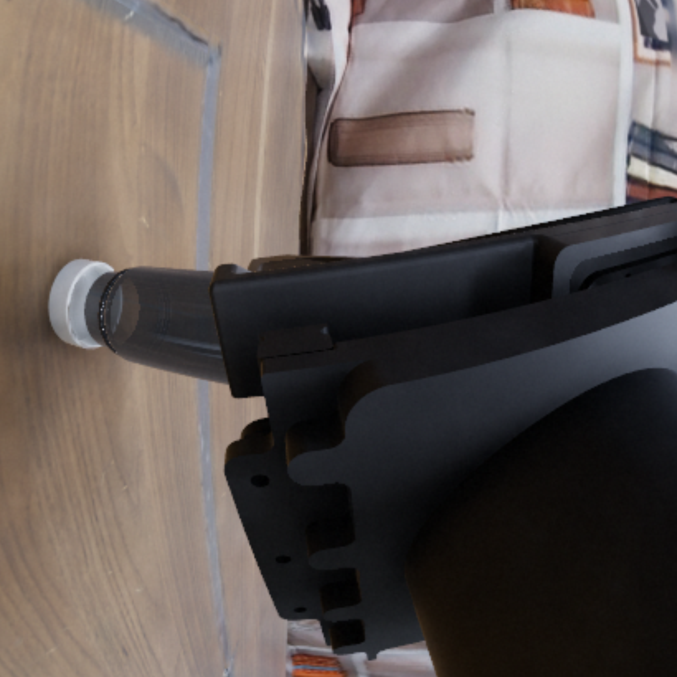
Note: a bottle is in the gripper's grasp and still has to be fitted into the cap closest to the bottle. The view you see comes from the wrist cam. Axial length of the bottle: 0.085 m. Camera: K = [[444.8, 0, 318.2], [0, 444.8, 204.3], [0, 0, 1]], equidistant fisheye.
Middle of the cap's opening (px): (97, 306)
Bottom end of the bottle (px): (113, 309)
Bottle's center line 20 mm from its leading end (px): (150, 316)
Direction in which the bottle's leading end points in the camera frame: [-0.93, 0.02, 0.36]
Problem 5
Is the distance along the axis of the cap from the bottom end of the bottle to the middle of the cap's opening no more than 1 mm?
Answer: No
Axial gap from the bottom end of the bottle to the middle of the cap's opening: 8.5 mm
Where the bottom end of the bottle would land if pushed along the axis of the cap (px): (97, 305)
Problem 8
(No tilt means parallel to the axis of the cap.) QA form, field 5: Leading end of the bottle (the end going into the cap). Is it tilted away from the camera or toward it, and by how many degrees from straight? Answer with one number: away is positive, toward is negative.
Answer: 9.5°
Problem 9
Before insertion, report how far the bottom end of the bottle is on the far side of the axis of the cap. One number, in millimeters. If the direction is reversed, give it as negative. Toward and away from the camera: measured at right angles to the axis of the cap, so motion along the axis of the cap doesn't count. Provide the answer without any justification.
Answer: +0.1
